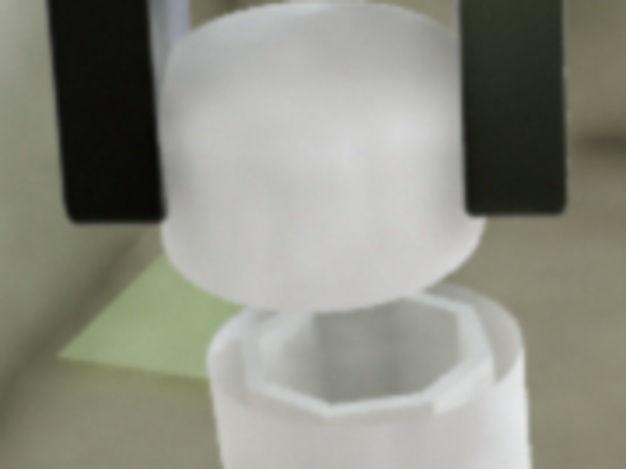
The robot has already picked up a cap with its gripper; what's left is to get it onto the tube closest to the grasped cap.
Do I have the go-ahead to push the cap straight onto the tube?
Not yet. Swing the cap's top 8° further from the camera, pivoting on its leading end. Shift the cap 2 mm to the right and 6 mm nearer to the camera. Then push it straight on.
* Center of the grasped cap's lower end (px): (322, 222)
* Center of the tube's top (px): (362, 345)
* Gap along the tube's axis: 8 mm
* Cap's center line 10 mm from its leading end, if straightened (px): (309, 102)
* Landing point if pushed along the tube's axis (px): (331, 309)
